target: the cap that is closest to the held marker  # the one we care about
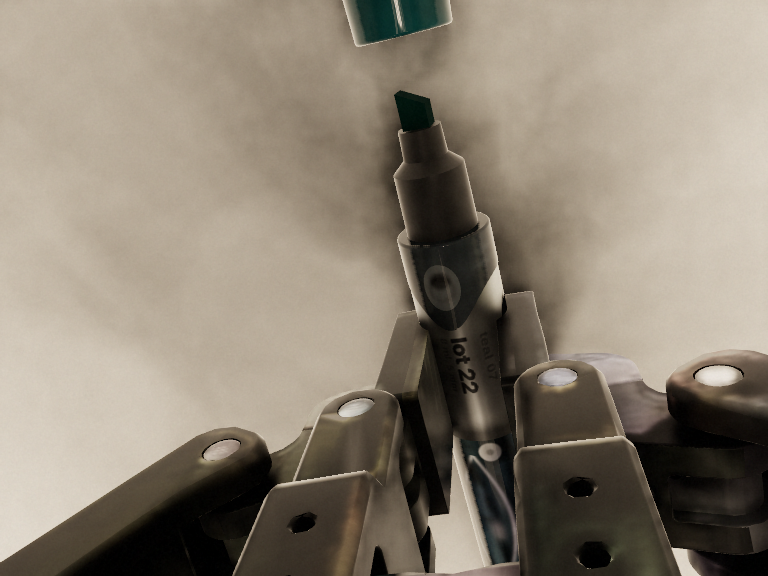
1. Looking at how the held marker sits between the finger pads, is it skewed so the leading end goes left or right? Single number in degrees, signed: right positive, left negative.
0
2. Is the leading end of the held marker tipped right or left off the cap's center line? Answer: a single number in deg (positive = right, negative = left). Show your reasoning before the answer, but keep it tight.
Leading end at (405, 90)
50 mm back along its center line: (468, 355)
If it were straight, that would be at (465, 361)
The difference has a component of 3.6 px right
At about 5.37 px/mm, that's 3.6 / 5.37 = 0.7 mm
Its rear end leans asin(0.7 / 50) = 1° that way, so its leading end points left
Answer: -1
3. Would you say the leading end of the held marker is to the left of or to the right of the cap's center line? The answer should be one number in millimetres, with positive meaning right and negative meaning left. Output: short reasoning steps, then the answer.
Leading end at (405, 90), cap at (404, 34)
Gap along the axis ≈ 8.2 mm
Pushed straight in, it lands at (394, 38)
Its miss has a component of 10.4 px left
Scale that way ≈ 6.23 px/mm
Offset = 10.4 / 6.23 = 1.7 mm
Answer: -1.7
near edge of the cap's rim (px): (404, 35)
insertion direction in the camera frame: [-0.23, -0.91, -0.34]
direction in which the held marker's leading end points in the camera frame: [-0.25, -0.89, -0.38]
